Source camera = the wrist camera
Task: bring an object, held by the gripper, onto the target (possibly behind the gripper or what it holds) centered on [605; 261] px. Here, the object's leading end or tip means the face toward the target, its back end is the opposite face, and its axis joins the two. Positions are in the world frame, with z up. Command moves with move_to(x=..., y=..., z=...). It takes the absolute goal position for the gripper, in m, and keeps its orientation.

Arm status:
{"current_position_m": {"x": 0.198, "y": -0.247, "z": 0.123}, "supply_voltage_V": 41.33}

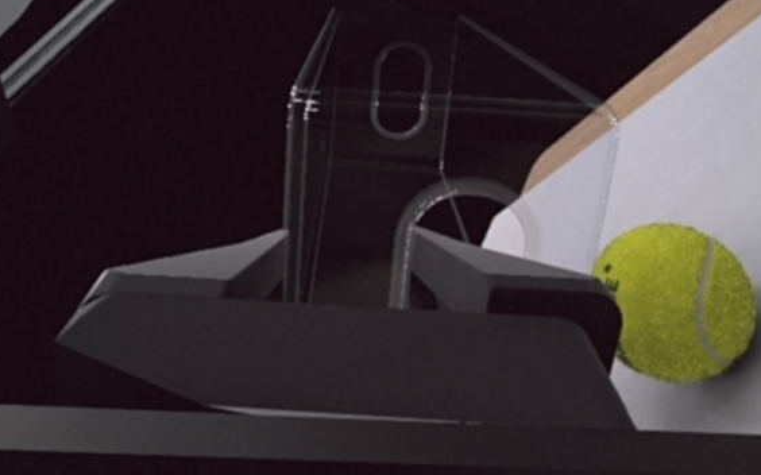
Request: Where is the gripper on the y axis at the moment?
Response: -0.247
